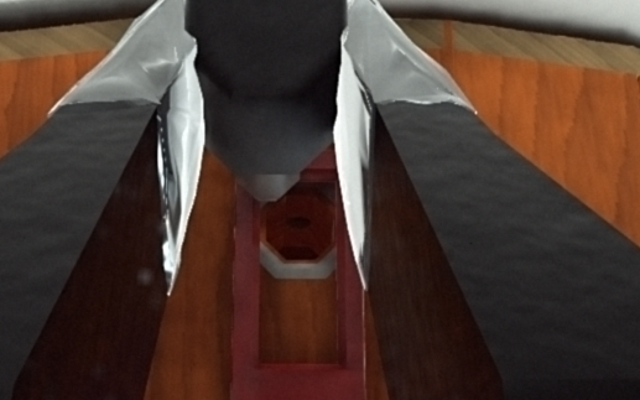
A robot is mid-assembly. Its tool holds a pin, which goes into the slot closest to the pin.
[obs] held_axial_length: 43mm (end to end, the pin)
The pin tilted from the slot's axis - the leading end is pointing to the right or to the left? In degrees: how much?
0°

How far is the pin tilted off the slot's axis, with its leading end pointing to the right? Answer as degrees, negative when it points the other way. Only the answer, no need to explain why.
0

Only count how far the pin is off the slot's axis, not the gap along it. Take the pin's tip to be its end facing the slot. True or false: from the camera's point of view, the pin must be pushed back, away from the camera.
False

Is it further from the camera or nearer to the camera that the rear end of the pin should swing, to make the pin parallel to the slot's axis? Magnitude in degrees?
further, 1°

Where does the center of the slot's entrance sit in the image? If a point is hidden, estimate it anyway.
(299, 266)

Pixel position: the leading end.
(267, 182)

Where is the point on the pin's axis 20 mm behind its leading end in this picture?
(266, 114)

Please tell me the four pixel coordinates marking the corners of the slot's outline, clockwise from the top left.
(259, 174), (339, 175), (341, 364), (256, 364)

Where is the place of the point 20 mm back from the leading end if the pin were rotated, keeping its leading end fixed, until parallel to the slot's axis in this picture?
(268, 112)

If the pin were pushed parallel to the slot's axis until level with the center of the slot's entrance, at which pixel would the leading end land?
(267, 188)
